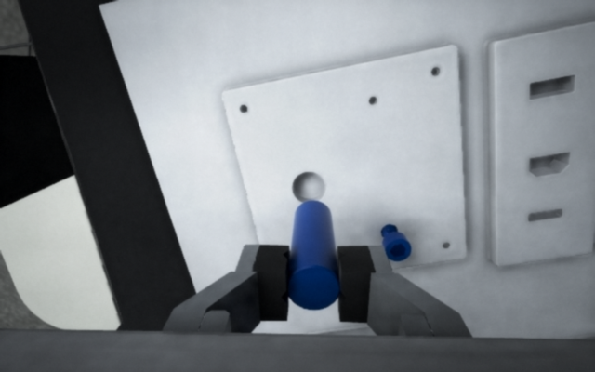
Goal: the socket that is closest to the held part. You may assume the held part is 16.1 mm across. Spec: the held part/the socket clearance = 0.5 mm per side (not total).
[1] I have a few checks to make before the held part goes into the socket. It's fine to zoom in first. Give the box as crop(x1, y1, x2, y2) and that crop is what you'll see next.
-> crop(200, 110, 400, 310)
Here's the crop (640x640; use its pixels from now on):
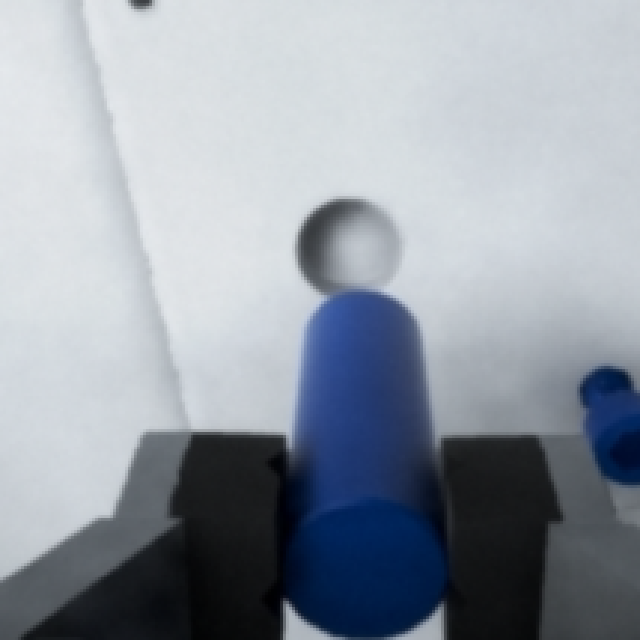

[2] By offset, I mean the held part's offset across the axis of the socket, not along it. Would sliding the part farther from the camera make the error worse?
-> Yes

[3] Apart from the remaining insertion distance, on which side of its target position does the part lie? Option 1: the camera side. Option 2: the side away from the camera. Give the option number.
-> 2

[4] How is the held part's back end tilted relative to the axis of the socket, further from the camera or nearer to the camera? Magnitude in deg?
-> Further, 1.5 deg

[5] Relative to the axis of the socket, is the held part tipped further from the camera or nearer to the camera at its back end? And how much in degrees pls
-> Further, 1.5 deg

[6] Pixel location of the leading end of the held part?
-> [362, 343]

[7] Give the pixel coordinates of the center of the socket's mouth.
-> [349, 251]

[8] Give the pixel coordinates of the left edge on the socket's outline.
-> [295, 251]

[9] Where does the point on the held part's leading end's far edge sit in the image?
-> [362, 397]

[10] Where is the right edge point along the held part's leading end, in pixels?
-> [422, 344]

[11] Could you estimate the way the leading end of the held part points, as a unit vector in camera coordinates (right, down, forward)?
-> [0.04, -0.35, 0.94]

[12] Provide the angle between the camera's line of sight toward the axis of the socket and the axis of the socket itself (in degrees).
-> 19.4 deg

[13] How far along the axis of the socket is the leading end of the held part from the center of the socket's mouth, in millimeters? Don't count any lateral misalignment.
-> 31 mm

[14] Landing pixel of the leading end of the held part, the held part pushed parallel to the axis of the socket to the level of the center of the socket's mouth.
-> [360, 263]

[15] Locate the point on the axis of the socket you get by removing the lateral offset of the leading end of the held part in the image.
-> [348, 328]
